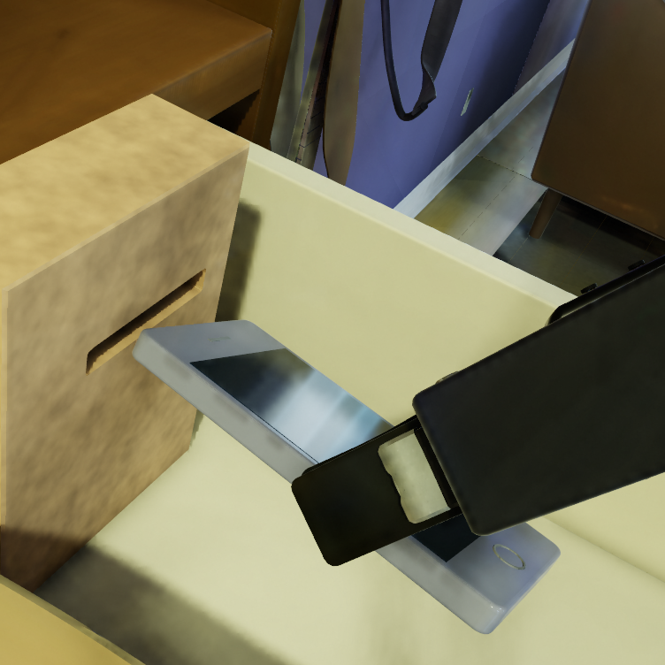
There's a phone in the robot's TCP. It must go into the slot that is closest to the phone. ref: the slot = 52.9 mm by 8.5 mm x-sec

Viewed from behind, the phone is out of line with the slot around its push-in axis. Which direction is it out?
Clockwise
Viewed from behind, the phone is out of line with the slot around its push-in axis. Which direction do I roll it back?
Counterclockwise
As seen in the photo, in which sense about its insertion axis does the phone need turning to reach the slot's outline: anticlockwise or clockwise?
anticlockwise
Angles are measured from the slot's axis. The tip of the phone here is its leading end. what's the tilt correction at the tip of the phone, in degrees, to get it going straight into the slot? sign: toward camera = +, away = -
+5.6°
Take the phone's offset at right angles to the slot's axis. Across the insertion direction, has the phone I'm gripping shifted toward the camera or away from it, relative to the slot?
It has shifted away from the camera.
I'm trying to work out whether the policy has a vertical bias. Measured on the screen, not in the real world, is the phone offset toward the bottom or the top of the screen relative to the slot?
Top
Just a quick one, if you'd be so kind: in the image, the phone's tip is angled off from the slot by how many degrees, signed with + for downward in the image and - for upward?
-6.8°
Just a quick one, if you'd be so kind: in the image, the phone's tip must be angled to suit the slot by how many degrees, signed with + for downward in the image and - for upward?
+6.8°
